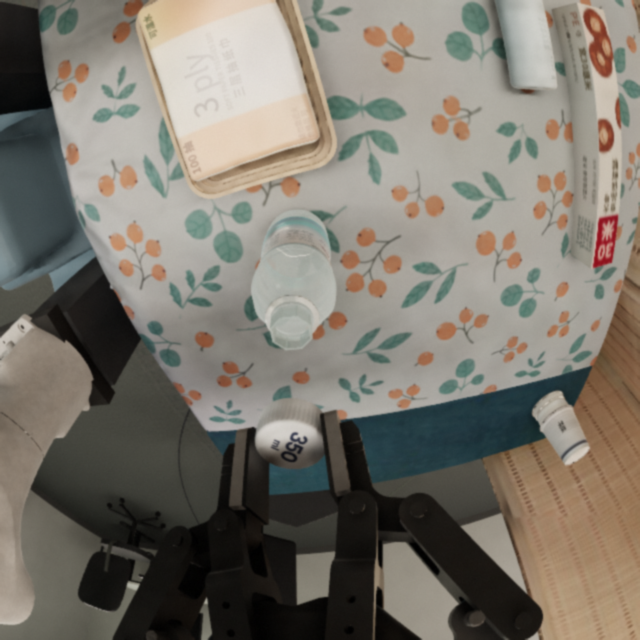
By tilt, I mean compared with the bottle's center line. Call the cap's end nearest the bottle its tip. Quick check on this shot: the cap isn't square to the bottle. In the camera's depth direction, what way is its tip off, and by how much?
Away from the camera, 10°

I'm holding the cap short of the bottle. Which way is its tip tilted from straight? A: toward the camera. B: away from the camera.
B

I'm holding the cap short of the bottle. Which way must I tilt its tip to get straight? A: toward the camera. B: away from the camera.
A

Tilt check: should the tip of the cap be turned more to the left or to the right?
left

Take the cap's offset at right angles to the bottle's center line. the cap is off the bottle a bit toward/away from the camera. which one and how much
away, 6.8 mm

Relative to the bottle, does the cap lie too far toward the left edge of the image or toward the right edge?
It lies too far toward the right edge.

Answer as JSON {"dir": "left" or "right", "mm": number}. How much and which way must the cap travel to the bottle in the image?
{"dir": "left", "mm": 2.5}
